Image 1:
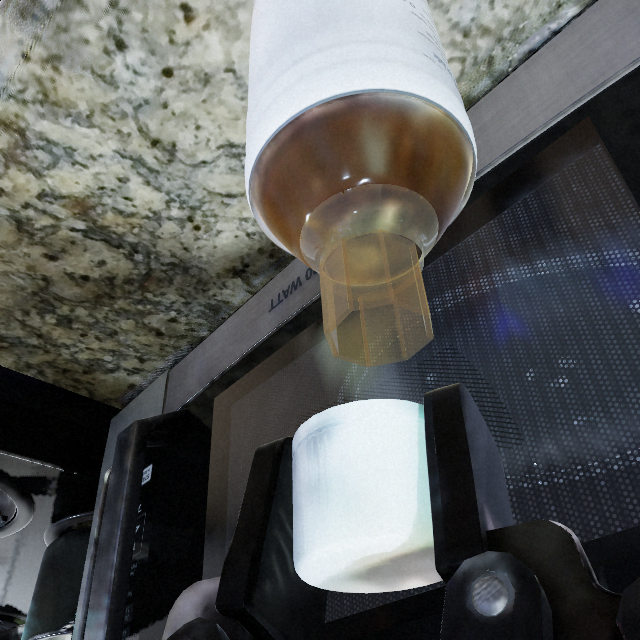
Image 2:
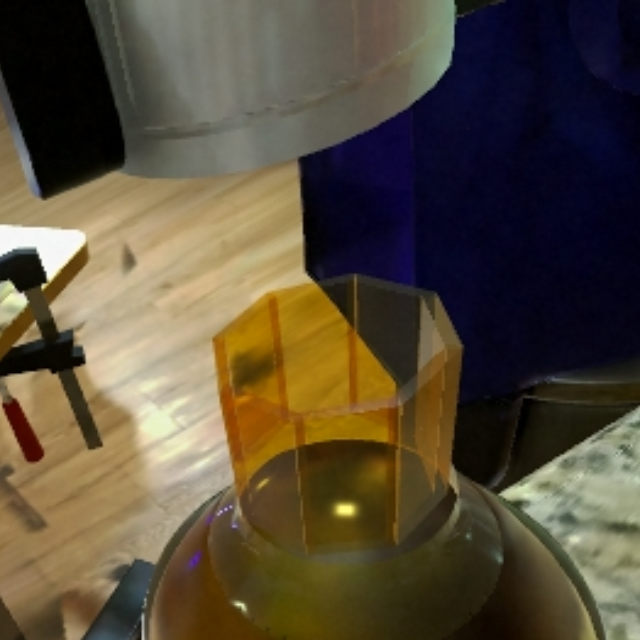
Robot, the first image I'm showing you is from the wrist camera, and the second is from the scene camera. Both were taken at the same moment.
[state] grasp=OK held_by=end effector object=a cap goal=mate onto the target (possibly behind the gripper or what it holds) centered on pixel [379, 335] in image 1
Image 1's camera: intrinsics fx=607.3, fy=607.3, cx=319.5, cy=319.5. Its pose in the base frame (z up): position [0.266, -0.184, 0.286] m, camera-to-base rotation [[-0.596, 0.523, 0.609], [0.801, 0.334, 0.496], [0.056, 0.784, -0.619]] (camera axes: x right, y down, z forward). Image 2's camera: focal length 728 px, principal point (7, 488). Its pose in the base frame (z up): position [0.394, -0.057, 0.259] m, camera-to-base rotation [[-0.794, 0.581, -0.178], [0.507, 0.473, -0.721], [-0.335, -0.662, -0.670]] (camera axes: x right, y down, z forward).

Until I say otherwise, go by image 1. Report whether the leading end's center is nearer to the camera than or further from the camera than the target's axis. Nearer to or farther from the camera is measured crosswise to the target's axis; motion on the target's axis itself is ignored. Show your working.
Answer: Image 1: leading end at (370, 439), target at (379, 335)
Image 2: leading end at (254, 90), target at (326, 341)
Let g be the gap along the axis, d the offset away from image 1's camera, and s the offset to the right in image 1
s ≈ -4.6 mm
In image 1 it looks 19.7 mm out along the axis: 0.81 g + 0.59 d + 0.01 s = 19.7
In image 2 it looks 22.7 mm out along the axis: 0.79 g - 0.61 d + 0.02 s = 22.7
Solving: g = 26.5 mm, d = -3.0 mm
Answer: nearer
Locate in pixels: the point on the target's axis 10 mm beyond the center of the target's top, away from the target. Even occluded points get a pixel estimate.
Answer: (384, 372)
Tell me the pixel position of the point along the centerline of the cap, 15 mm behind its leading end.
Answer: (379, 514)
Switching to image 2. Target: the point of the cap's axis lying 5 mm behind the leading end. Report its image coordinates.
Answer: (248, 29)
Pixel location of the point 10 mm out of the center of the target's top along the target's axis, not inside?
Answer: (321, 261)
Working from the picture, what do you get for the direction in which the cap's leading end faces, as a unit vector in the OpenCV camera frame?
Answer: [0.33, 0.67, 0.66]
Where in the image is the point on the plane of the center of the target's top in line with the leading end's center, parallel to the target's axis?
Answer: (279, 331)
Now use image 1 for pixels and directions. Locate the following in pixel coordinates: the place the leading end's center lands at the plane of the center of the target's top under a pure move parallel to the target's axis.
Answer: (357, 330)
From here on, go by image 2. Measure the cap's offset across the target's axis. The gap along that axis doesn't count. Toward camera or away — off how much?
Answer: 2.9 mm away from the camera.
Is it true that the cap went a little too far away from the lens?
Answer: Yes
